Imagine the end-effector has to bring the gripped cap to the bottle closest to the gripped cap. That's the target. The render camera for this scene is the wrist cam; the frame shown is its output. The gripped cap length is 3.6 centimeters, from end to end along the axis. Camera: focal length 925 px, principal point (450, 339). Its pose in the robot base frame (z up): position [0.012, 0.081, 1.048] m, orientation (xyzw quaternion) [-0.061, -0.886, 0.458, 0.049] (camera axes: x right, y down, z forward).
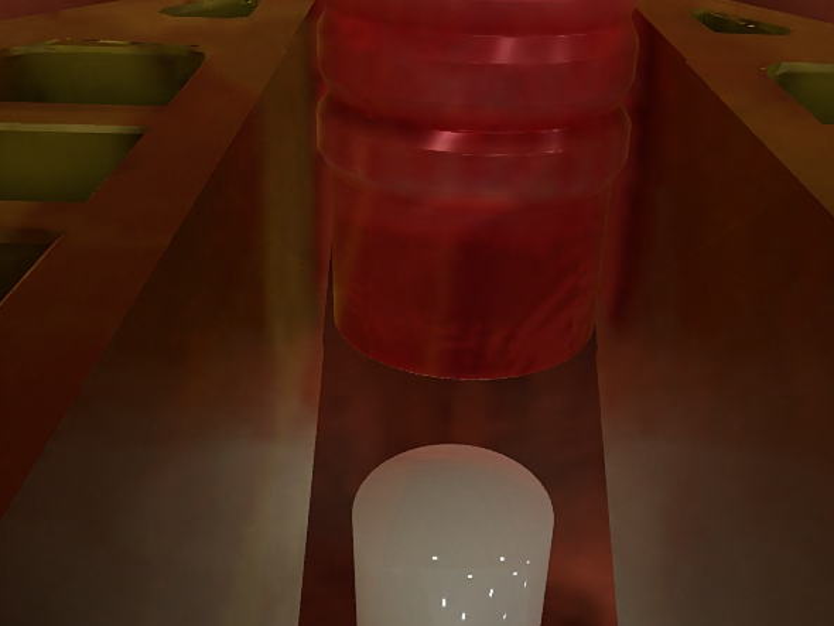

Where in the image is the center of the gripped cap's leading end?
(463, 319)
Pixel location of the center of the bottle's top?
(453, 509)
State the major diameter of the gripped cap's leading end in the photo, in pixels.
259
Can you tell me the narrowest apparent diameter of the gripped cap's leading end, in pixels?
117
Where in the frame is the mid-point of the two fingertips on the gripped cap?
(466, 50)
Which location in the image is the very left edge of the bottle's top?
(351, 504)
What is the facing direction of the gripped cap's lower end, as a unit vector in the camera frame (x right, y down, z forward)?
[-0.04, 0.88, 0.47]
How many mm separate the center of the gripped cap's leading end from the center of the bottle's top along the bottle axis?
19.8 mm
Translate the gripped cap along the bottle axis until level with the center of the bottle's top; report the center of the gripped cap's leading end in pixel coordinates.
(455, 496)
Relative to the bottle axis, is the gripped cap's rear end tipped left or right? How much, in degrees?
0.1° right
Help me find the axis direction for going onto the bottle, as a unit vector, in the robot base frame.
[0.00, 0.00, -1.00]
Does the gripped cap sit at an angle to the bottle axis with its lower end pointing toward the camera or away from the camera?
toward
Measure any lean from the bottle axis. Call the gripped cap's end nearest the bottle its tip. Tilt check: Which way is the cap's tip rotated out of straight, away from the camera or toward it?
The tip is rotated 7.2° toward the camera.
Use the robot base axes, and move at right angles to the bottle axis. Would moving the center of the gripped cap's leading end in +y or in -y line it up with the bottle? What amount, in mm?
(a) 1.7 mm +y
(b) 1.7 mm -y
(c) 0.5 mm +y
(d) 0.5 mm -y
a
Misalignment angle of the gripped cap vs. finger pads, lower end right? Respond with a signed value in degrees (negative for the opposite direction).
-0.1
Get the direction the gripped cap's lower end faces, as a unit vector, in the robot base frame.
[0.03, 0.12, -0.99]
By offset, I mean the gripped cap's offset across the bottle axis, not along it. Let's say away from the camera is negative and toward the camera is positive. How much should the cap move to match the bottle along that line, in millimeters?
+1.7 mm
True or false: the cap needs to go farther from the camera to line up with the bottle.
False
